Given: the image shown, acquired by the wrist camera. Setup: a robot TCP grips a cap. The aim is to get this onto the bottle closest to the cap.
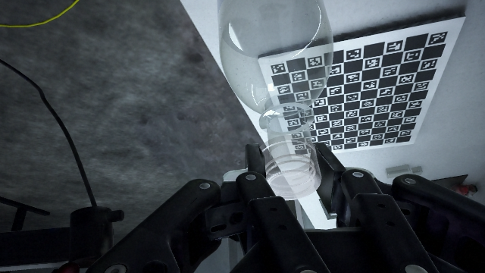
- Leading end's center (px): (285, 154)
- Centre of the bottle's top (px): (286, 123)
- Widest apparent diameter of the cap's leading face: 59 px
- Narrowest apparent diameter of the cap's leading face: 35 px
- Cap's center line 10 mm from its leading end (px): (288, 169)
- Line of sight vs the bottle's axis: 58.9 degrees
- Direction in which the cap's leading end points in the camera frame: [-0.04, -0.76, 0.65]
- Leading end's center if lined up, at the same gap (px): (291, 155)
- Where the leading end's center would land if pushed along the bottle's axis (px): (281, 122)
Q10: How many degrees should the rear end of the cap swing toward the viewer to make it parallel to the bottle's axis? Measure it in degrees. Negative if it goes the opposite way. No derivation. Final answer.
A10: -10.7
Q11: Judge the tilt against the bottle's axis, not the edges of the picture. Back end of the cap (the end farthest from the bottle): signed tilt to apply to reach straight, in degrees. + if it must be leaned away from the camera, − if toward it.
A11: 10.7°
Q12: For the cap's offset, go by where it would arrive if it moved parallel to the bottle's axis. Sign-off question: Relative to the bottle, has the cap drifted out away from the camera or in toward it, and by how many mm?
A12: In toward the camera, 2 mm
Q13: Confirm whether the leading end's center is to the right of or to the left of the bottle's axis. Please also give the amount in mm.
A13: Left, 3 mm
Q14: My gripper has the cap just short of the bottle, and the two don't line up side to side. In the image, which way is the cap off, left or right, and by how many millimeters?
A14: Left, 3 mm
